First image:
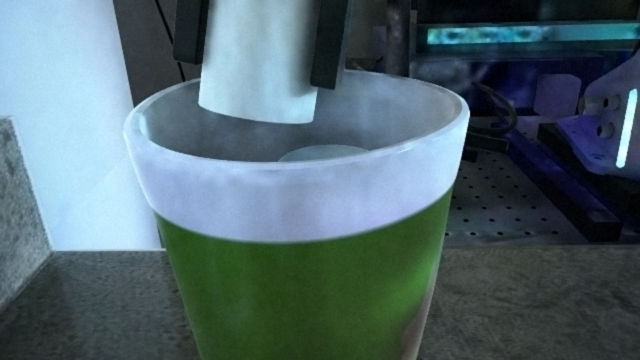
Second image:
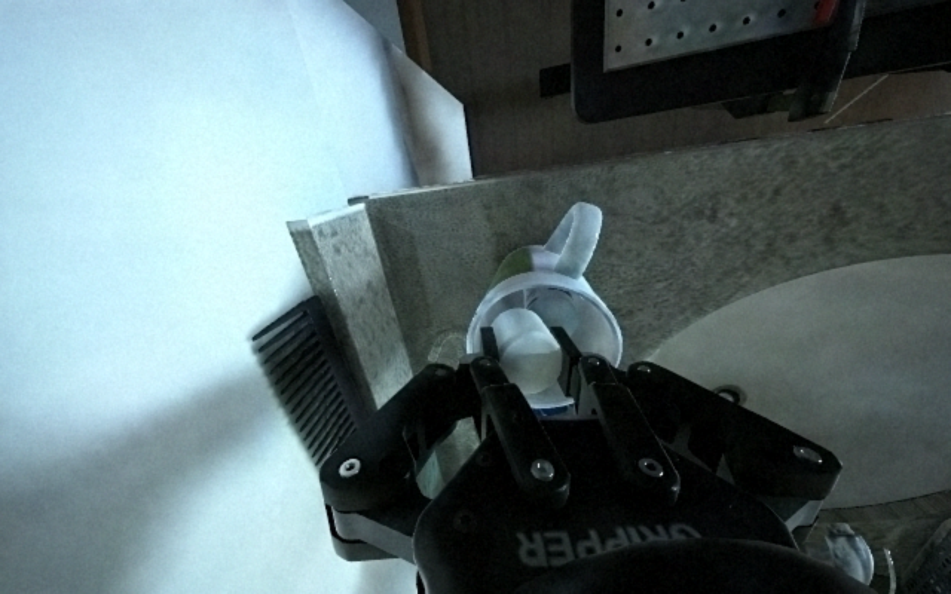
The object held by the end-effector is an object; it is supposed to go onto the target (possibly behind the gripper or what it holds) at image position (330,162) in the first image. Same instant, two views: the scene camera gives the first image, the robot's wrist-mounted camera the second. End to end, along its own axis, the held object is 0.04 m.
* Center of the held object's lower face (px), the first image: [256, 111]
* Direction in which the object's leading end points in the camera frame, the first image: [-0.16, 0.95, 0.26]
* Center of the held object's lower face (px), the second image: [516, 334]
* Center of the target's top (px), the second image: [551, 321]
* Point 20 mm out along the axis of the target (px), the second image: [554, 338]
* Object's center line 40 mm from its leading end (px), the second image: [529, 365]
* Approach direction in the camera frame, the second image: [0.14, -0.43, 0.89]
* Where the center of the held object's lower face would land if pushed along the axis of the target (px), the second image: [517, 321]
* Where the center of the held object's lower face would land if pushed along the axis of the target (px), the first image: [260, 161]
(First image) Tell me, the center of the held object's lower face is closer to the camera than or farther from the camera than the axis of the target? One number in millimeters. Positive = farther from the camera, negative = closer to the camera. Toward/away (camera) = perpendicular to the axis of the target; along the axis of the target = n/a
+3.4
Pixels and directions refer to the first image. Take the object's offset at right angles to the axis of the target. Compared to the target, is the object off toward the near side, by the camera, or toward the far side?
Toward the far side, 3.4 mm.
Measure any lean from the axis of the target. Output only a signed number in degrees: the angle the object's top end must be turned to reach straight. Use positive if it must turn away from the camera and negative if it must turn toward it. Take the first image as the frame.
-9
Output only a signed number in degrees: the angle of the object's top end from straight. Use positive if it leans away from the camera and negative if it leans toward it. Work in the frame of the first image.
9
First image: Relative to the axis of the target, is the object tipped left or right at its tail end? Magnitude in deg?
Right, 11°
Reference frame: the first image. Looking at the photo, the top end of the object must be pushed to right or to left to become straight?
left
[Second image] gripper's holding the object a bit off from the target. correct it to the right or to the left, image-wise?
to the right
